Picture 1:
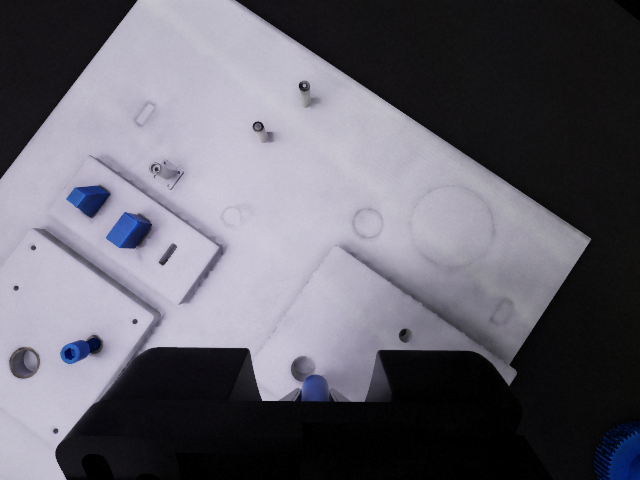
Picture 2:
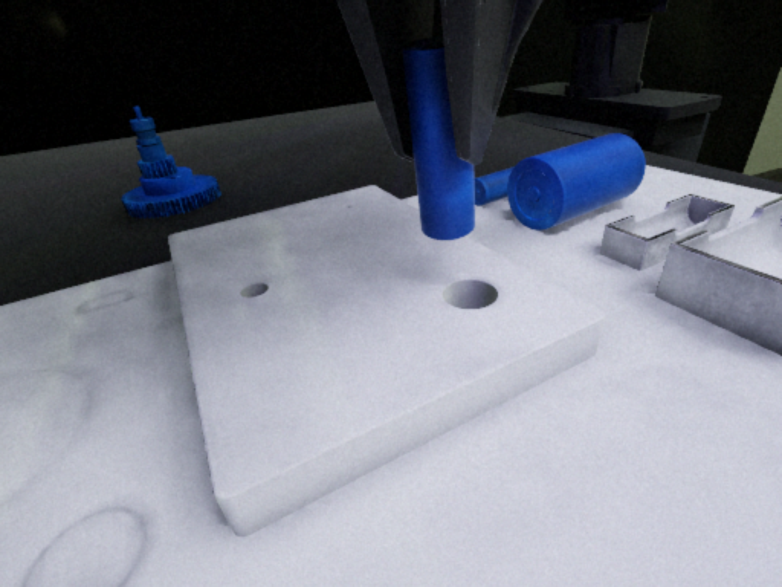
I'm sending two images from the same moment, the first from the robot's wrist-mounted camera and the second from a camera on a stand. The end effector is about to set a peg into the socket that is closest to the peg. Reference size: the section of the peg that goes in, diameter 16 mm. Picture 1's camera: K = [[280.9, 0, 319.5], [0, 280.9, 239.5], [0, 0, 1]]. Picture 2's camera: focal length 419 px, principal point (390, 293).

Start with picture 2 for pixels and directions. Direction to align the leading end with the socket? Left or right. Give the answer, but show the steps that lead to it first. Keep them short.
Leading end at (448, 227), socket at (469, 293)
Gap along the axis ≈ 19.5 mm
Pushed straight in, it lands at (448, 283)
Its miss has a component of 21.0 px left
Scale that way ≈ 3.18 px/mm
Offset = 21.0 / 3.18 = 6.6 mm
Answer: Right

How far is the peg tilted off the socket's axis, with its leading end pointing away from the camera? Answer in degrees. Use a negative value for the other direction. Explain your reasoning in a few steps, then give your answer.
If it were straight, the peg would be seen about 66° from end-on
It's seen about 61° from end-on
Its tail end leans 66 - 61 = 5° closer to the camera, so its leading end points farther from the camera
Answer: 5

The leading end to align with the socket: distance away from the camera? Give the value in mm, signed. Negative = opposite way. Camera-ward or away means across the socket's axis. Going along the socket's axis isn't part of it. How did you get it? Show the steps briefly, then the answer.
Picture 2: leading end at (448, 227), socket at (469, 293)
Picture 1: leading end at (315, 388), socket at (303, 369)
Let g be the gap along the axis, d the offset away from picture 2's camera, and s the offset to the right in picture 2
s ≈ -6.6 mm
In picture 2 it looks 19.6 mm out along the axis: 0.84 g + 0.54 d + 0.02 s = 19.6
In picture 1 it looks 9.4 mm out along the axis: 0.37 g + 0.82 d + 0.43 s = 9.4
Solving: g = 19.6 mm, d = 6.1 mm
Answer: -6.1

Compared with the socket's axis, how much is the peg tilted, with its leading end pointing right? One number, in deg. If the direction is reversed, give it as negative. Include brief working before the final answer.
Leading end at (448, 227)
30 mm back along its center line: (441, 124)
If it were straight, that would be at (446, 121)
The difference has a component of 4.8 px left
At about 3.87 px/mm, that's 4.8 / 3.87 = 1.2 mm
Its tail end leans asin(1.2 / 30) = 2° that way, so its leading end points right
Answer: 2
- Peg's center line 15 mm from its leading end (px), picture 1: (315, 398)
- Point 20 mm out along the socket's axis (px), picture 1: (301, 382)
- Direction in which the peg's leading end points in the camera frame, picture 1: [-0.01, 0.15, 0.99]
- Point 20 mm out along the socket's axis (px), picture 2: (470, 234)
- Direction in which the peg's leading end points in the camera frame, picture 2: [0.13, 0.79, 0.60]
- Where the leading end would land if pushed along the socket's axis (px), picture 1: (315, 374)
